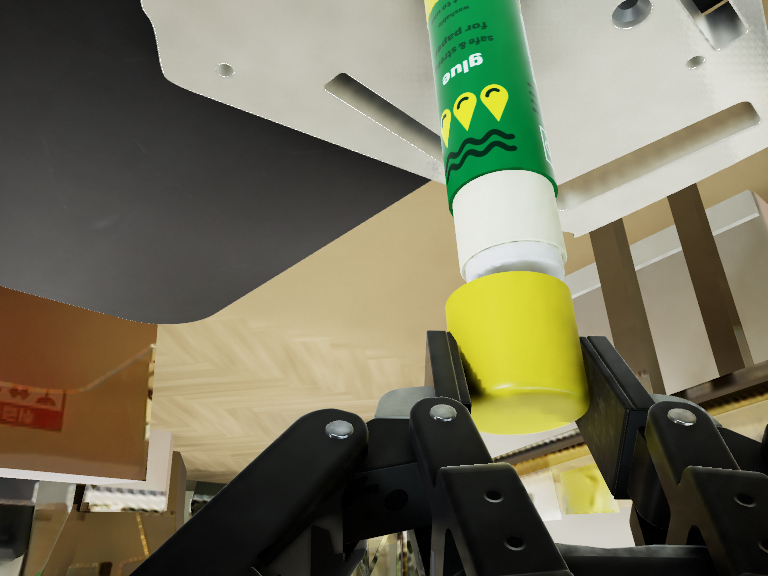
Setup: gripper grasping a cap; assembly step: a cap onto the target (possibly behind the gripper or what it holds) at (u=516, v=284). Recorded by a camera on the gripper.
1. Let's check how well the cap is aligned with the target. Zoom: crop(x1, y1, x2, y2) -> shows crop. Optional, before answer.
crop(400, 200, 630, 430)
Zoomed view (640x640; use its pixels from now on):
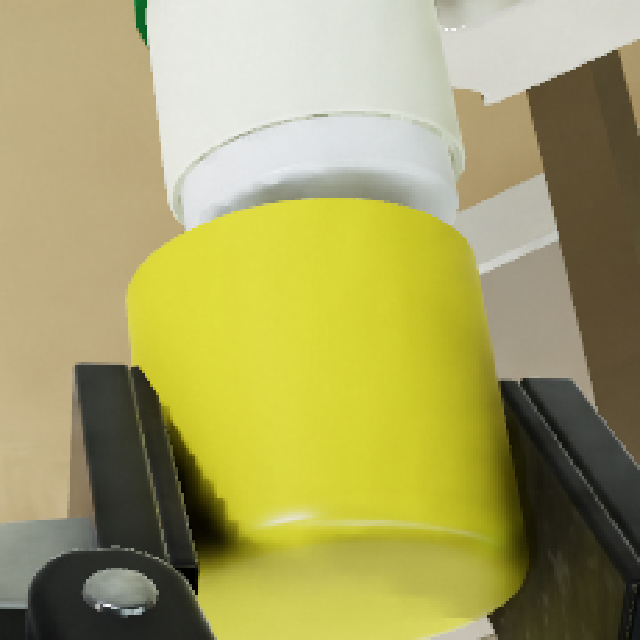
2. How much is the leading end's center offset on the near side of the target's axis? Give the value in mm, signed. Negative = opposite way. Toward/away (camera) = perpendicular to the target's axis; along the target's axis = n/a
0
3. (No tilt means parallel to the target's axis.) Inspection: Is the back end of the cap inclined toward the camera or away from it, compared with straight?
The back end is inclined 4° toward the camera.
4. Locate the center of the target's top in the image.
[322, 234]
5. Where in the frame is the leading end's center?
[299, 287]
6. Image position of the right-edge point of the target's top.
[461, 213]
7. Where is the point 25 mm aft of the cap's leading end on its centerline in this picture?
[333, 548]
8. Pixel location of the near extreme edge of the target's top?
[314, 170]
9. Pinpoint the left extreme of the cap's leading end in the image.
[128, 310]
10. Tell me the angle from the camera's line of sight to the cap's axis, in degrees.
61°
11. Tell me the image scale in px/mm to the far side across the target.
4.8
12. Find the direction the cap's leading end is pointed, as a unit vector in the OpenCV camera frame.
[-0.02, -0.86, 0.51]
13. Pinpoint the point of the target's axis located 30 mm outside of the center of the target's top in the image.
[373, 551]
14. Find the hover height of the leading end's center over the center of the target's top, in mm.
5 mm
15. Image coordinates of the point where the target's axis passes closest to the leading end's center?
[330, 282]
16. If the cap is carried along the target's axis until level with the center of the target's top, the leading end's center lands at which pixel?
[292, 239]
